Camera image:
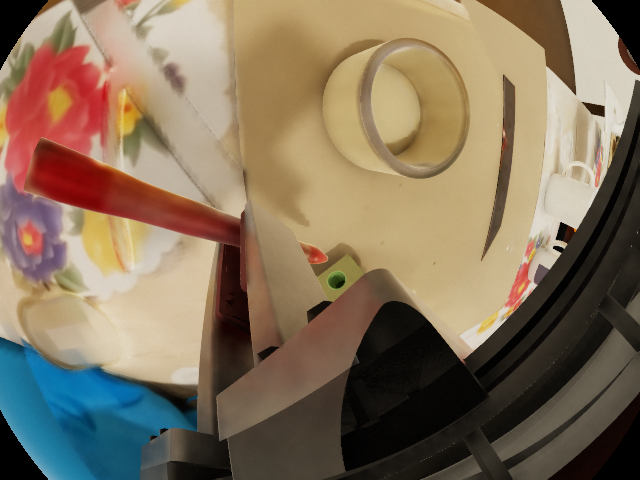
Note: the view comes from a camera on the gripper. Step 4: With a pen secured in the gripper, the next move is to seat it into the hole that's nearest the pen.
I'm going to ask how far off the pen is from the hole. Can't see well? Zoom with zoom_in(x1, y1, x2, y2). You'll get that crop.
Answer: zoom_in(280, 190, 380, 290)
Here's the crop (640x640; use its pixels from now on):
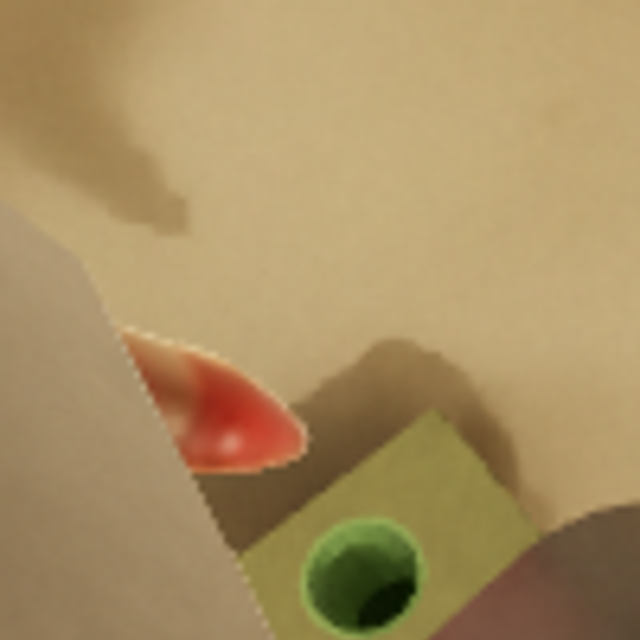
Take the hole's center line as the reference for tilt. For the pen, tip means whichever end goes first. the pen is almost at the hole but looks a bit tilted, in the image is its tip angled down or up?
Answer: its tip is angled up.
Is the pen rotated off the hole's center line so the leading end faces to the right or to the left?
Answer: Right
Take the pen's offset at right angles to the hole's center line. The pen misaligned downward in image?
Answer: No
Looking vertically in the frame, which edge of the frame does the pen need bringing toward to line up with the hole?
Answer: The bottom edge
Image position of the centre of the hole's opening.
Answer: (362, 577)
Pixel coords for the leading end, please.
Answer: (287, 440)
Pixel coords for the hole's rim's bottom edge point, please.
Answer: (364, 632)
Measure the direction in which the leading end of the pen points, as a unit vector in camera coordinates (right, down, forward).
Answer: [0.43, 0.19, 0.89]
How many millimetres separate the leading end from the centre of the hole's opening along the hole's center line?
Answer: 32.0 mm
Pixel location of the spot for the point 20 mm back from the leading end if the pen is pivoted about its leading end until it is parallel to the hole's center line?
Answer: (216, 349)
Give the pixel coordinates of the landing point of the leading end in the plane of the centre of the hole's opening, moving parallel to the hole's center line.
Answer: (374, 550)
